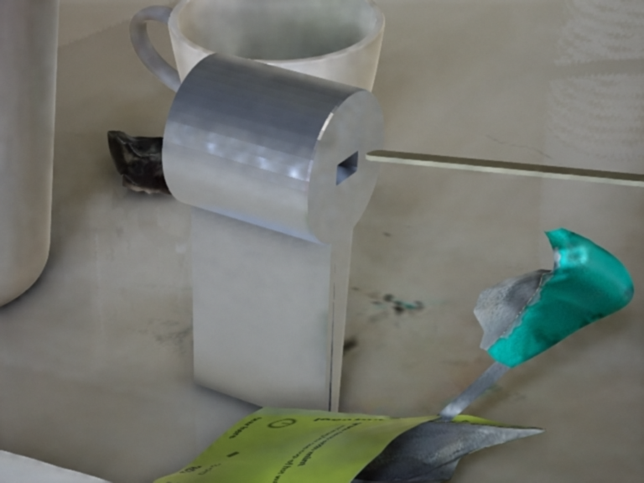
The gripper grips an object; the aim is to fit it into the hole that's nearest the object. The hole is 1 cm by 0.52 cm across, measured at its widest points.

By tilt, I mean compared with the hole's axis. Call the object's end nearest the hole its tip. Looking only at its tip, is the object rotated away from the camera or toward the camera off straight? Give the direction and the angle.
Away from the camera, 6°
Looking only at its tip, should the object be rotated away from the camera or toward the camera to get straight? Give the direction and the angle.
Toward the camera, 6°
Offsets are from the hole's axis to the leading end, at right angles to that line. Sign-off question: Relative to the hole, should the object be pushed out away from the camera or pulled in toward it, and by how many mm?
Out away from the camera, 2.9 mm
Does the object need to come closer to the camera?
No.
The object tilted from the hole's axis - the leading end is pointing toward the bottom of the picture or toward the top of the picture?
down
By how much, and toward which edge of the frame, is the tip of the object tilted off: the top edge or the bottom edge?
9° toward the bottom edge
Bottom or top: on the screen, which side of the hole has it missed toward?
top
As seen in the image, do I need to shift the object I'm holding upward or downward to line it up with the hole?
downward
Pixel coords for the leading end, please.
[368, 154]
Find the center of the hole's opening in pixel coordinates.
[347, 168]
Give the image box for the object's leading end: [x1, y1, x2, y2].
[362, 149, 375, 159]
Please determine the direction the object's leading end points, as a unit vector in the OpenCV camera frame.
[-0.85, -0.11, 0.51]
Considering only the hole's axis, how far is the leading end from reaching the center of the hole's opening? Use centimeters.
0.56 cm
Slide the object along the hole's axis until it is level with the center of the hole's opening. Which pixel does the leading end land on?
[347, 148]
